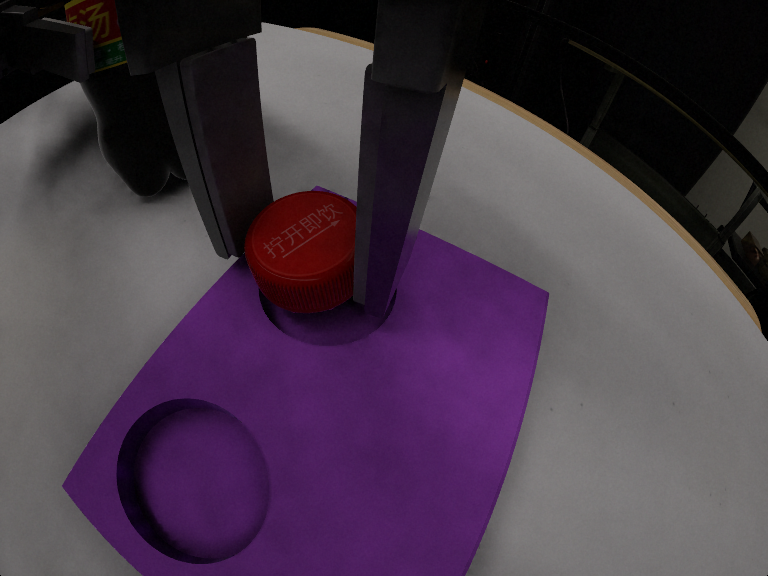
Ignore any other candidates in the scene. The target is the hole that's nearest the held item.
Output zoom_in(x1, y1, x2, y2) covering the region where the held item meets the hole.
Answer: zoom_in(170, 110, 490, 430)
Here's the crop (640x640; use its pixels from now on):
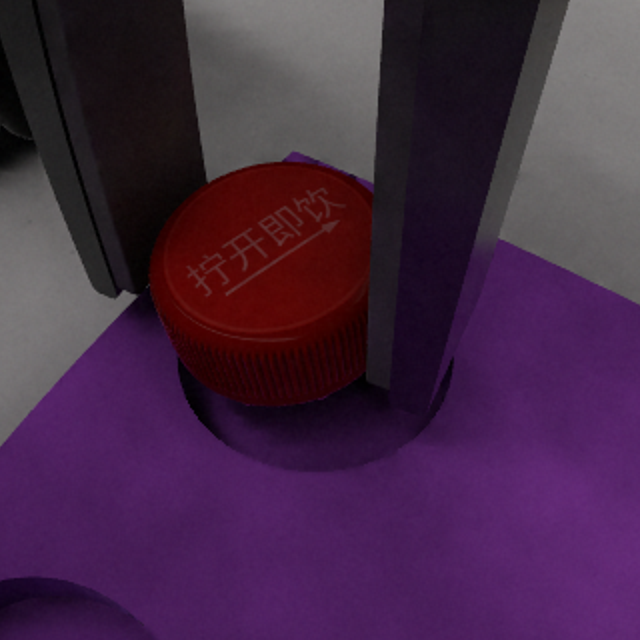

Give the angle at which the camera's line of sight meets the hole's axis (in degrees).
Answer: 37°

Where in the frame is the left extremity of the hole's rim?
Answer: (177,347)

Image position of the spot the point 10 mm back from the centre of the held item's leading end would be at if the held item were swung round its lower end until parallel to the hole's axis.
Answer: (281,249)

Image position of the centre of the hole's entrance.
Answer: (315,345)

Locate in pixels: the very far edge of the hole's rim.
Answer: (313,246)

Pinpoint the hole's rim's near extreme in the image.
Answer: (320,471)

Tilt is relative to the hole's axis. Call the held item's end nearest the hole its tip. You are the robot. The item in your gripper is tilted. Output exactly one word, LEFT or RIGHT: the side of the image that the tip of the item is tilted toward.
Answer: RIGHT

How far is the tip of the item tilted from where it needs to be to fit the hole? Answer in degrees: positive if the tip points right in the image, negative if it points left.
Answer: +6°

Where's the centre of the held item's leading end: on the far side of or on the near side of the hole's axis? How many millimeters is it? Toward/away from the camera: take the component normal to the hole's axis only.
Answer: far side, 5.0 mm

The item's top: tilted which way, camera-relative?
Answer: Toward the camera.

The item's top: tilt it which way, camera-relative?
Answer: Away from the camera.

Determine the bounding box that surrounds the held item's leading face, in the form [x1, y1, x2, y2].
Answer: [171, 219, 397, 408]

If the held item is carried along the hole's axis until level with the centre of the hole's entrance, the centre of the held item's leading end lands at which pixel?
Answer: (283,314)

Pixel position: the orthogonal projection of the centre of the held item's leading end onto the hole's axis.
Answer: (315,335)

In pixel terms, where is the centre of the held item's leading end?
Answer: (282,304)
